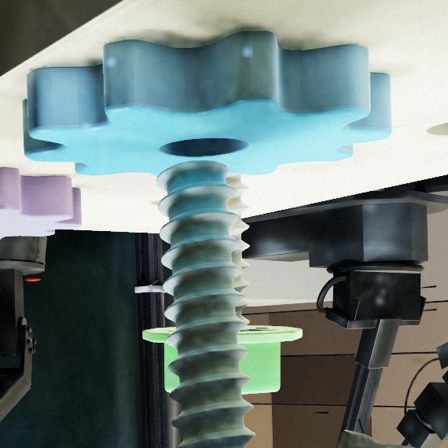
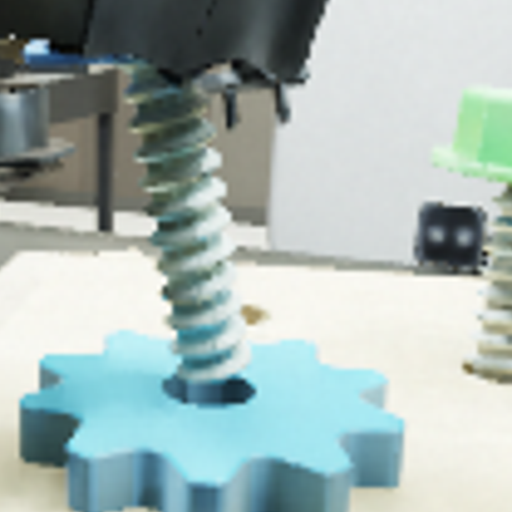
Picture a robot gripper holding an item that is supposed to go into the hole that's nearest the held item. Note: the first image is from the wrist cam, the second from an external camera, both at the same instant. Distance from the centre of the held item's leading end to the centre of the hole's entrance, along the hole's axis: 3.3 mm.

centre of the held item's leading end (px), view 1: [191, 170]
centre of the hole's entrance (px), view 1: [203, 148]
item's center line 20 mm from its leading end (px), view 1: [201, 301]
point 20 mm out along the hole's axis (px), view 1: [208, 283]
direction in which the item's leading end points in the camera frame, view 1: [-0.06, -0.99, 0.16]
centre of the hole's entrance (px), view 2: [208, 387]
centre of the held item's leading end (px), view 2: [214, 370]
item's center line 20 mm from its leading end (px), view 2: [191, 236]
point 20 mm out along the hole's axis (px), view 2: [213, 251]
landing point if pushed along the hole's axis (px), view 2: [213, 392]
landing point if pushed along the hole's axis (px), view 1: [191, 148]

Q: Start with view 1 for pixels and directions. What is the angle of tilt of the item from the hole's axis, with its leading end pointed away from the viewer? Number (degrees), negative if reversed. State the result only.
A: 11

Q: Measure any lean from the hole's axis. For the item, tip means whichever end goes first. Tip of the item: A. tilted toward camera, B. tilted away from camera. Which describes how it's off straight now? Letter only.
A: B

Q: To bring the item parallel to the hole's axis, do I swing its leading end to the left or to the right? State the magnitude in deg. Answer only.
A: 2° right

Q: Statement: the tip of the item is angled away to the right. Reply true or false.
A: false

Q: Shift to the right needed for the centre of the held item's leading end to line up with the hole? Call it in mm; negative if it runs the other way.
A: 2

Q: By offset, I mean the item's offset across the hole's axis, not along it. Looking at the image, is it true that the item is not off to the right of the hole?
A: Yes
